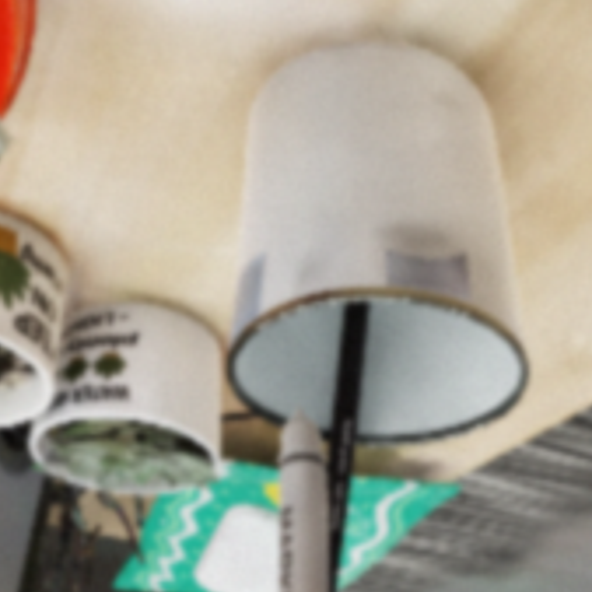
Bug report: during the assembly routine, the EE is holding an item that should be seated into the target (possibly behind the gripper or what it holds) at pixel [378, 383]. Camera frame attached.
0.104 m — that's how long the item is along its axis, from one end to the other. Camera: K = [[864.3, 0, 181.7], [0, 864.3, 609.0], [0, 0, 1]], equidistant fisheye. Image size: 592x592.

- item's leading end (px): (299, 406)
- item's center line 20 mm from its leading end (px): (302, 477)
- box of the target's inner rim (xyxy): [236, 300, 520, 445]
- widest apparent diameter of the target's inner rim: 285 px
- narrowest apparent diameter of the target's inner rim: 144 px
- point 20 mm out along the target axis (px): (378, 457)
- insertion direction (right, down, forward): [0.08, -0.97, 0.24]
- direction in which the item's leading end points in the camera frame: [0.03, -0.92, 0.39]
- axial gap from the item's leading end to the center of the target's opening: 9.2 mm
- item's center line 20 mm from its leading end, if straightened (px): (296, 484)
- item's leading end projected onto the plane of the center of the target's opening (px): (300, 372)
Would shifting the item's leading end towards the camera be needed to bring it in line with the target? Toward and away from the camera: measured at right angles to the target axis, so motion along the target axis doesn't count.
no
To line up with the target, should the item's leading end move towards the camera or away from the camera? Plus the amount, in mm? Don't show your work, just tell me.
4.0 mm away
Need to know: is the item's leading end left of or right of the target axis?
left
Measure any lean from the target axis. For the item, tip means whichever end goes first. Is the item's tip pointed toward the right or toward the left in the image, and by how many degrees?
Toward the left, 4.2°
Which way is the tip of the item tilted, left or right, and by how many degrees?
Left, 4.2 degrees
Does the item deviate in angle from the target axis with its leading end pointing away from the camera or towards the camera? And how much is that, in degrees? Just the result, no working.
8.6° away
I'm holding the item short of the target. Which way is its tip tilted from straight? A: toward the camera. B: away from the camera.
B
